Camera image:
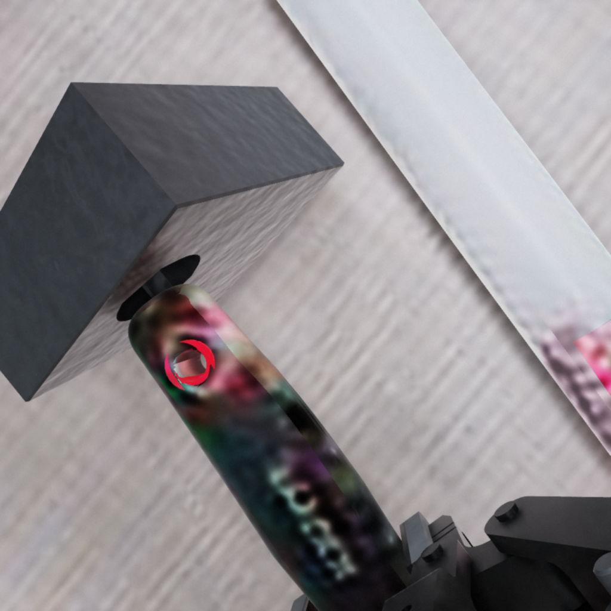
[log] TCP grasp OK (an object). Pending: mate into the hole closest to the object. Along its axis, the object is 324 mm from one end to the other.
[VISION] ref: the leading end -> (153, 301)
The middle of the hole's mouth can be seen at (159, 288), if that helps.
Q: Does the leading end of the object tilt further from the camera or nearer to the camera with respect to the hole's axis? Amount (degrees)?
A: Nearer, 3°
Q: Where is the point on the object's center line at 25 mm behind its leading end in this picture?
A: (210, 370)
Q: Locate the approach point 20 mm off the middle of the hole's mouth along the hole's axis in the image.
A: (205, 342)
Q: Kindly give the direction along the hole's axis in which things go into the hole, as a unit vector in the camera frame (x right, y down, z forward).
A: [-0.65, -0.75, 0.07]
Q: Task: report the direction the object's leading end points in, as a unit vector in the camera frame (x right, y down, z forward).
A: [-0.64, -0.77, 0.02]
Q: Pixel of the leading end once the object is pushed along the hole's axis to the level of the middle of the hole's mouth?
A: (148, 296)
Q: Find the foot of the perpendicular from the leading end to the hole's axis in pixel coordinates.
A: (163, 293)
